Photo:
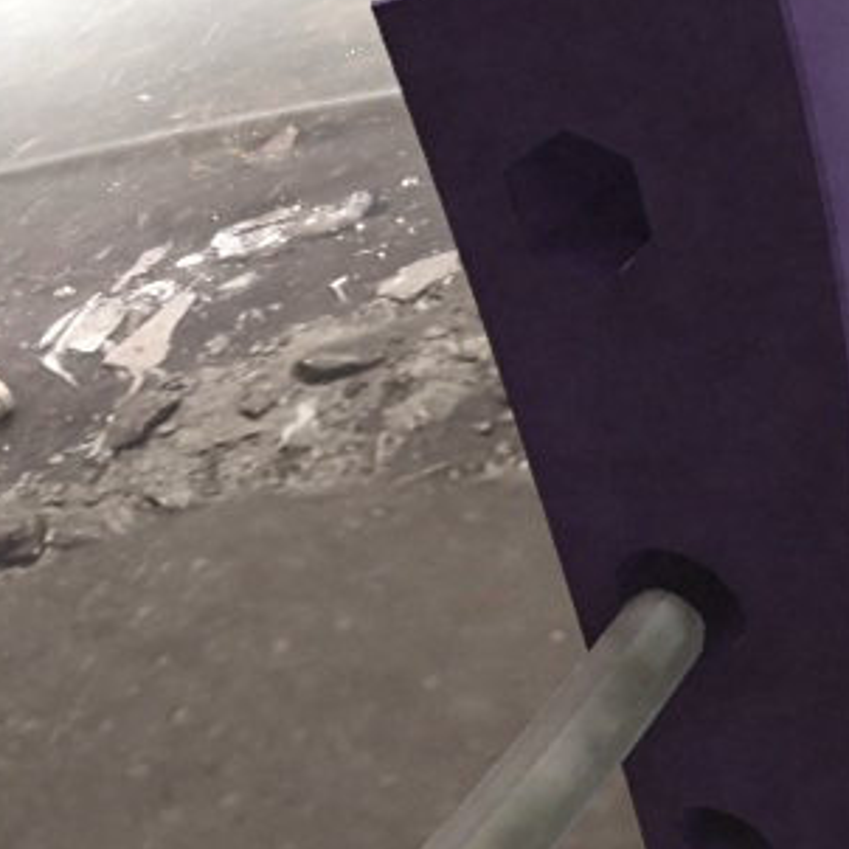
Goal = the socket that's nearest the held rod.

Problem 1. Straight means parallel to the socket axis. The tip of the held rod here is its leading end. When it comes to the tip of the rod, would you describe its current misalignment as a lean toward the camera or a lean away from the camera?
Toward

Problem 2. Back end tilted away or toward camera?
away

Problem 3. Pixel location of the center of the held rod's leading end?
(676,609)

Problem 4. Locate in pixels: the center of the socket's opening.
(678,605)

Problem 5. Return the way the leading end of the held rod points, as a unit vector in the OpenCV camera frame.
[0.65, -0.56, 0.51]

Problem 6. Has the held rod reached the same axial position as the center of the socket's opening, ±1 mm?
Yes

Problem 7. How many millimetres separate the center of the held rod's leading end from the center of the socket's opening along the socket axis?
0.6 mm

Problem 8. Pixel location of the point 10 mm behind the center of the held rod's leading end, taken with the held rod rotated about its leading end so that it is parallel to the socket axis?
(617,692)

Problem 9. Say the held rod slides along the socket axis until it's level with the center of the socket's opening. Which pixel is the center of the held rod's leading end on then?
(680,604)

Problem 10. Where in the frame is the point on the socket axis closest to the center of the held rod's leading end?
(675,610)
